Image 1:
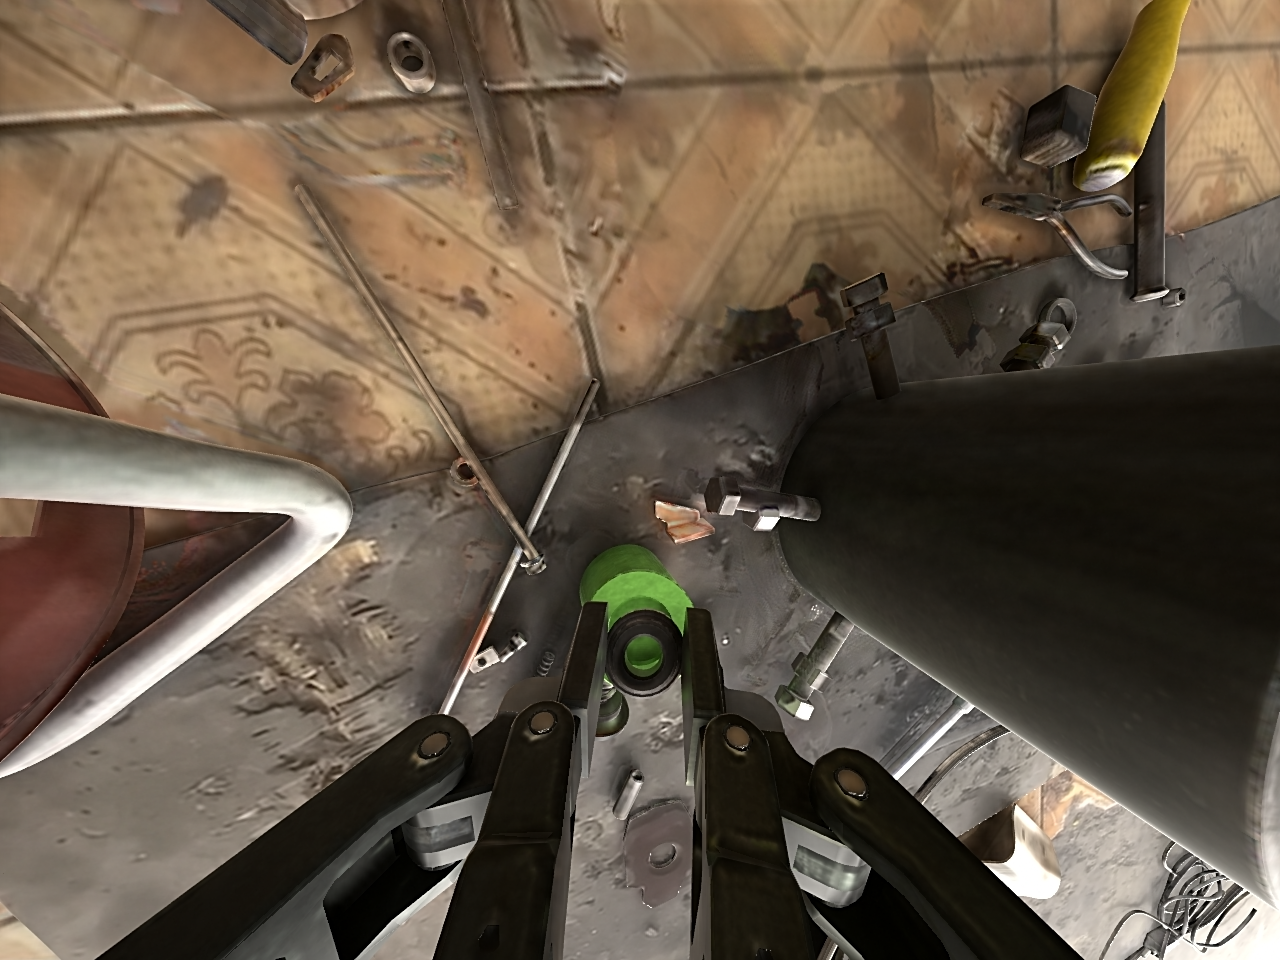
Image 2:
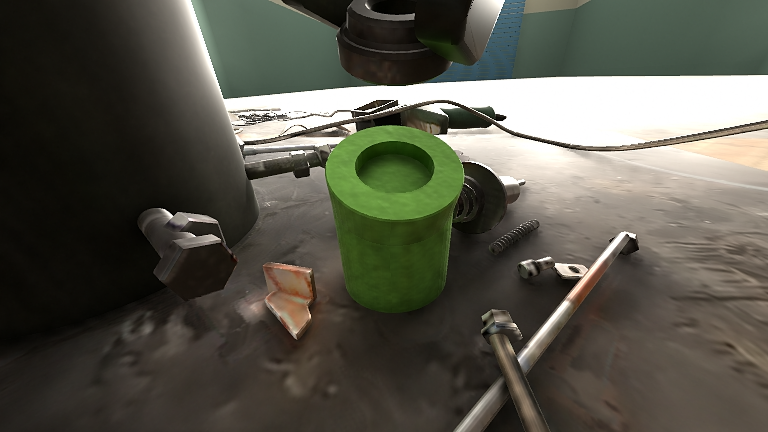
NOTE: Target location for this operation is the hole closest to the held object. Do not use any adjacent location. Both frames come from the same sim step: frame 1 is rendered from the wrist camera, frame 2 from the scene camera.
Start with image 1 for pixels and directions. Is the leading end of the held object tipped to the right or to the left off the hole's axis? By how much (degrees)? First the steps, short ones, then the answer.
Leading end at [643, 649]
10 mm back along its center line: [643, 656]
If it were straight, that would be at [643, 658]
The difference has a component of 0.1 px to the right
At about 3.46 px/mm, that's 0.1 / 3.46 = 0.0 mm
Its back end leans asin(0.0 / 10) = 0° that way
Answer: 0°

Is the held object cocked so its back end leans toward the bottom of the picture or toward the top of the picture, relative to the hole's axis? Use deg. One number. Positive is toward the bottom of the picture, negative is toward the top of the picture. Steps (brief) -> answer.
Leading end at [643, 649]
10 mm back along its center line: [643, 656]
If it were straight, that would be at [643, 658]
The difference has a component of 2.0 px toward the top of the picture
At about 3.67 px/mm, that's 2.0 / 3.67 = 0.5 mm
Its back end leans asin(0.5 / 10) = 3° that way, so its leading end points toward the bottom of the picture
Answer: -3

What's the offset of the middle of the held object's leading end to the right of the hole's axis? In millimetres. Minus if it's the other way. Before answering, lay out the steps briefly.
Leading end at [643, 649], hole at [640, 630]
Gap along the axis ≈ 30.8 mm
Pushed straight in, it lands at [644, 630]
Its miss has a component of 4.4 px to the right
Scale that way ≈ 2.56 px/mm
Offset = 4.4 / 2.56 = 1.7 mm
Answer: 1.7

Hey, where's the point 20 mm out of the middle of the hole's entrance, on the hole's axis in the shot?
[639, 642]

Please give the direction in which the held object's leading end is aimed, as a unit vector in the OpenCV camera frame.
[0.02, 0.23, 0.97]

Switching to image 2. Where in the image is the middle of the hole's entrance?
[394, 164]

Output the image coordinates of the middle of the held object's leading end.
[395, 59]

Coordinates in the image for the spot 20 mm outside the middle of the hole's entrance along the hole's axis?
[399, 106]

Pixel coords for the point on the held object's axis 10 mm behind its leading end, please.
[397, 3]

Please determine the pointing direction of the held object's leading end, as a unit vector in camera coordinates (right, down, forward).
[0.01, 0.56, 0.83]

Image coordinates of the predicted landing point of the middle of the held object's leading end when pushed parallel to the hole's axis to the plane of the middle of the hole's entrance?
[390, 162]

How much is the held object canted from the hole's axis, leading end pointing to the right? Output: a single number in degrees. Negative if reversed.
1
